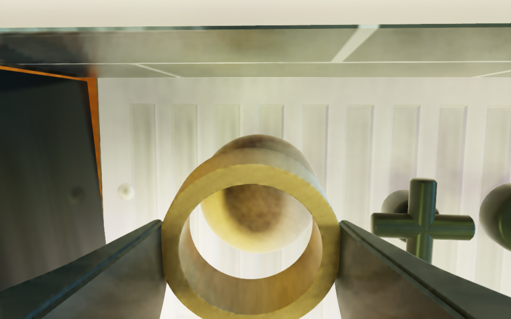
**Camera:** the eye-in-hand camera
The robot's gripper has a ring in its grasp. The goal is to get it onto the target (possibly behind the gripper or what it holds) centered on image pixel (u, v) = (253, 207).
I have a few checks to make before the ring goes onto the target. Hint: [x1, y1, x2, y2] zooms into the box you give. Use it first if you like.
[160, 79, 400, 319]
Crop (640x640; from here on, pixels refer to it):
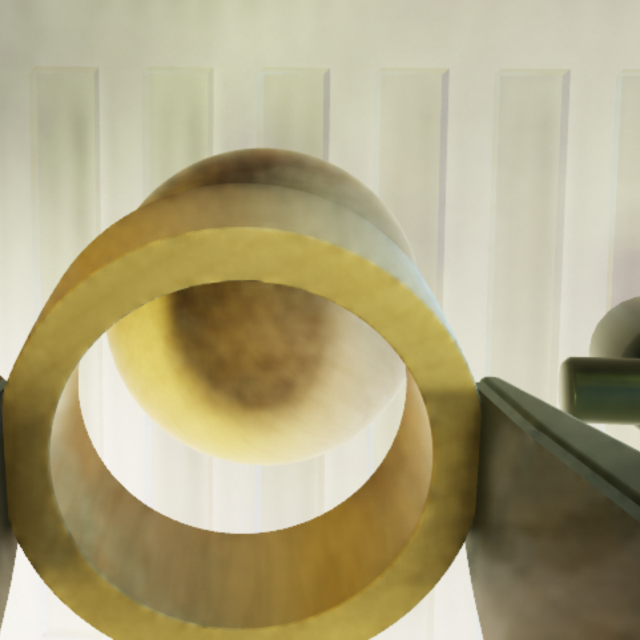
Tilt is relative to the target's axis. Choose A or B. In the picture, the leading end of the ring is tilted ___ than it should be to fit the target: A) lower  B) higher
B
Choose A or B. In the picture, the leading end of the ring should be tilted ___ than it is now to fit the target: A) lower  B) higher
A
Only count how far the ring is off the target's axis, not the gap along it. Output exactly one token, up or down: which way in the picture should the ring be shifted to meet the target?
up
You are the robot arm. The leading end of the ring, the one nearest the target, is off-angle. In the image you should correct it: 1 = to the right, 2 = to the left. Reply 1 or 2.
1
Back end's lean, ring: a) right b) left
a
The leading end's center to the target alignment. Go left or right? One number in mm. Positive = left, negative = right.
0.7
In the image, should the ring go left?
Yes
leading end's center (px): (242, 387)
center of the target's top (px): (248, 341)
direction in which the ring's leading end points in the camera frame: [-0.01, -0.25, 0.97]
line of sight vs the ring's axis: 24°
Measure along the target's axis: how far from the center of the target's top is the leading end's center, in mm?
Can't tell exactly from nearly end-on: roughly 8 to 20 mm. A side view would settle it.
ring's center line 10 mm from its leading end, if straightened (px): (231, 419)
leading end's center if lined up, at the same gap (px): (235, 377)
